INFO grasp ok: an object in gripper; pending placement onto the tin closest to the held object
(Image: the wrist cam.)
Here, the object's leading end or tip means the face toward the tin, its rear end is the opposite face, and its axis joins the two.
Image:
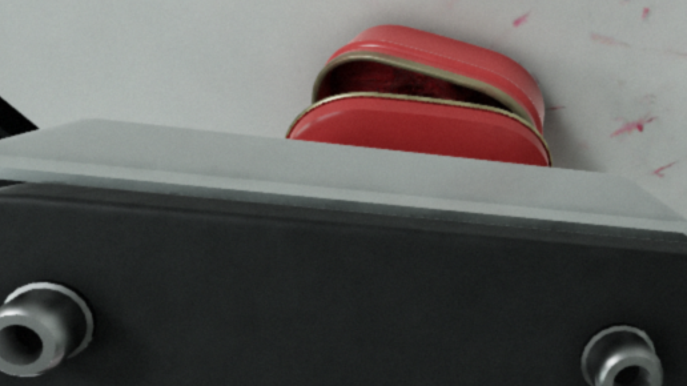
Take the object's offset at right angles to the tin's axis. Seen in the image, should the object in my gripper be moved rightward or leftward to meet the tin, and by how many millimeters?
Leftward, 5.7 mm
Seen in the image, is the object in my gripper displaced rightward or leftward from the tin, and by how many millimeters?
Rightward, 5.7 mm
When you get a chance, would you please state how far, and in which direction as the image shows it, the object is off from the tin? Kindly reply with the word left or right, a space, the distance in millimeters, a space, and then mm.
right 5.7 mm
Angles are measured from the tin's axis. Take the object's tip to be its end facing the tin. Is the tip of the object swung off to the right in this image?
No.
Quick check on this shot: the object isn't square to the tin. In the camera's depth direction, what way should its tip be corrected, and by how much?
Toward the camera, 7°
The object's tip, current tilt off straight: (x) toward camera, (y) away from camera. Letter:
y
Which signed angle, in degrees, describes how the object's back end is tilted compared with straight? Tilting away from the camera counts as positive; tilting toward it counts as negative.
-7°
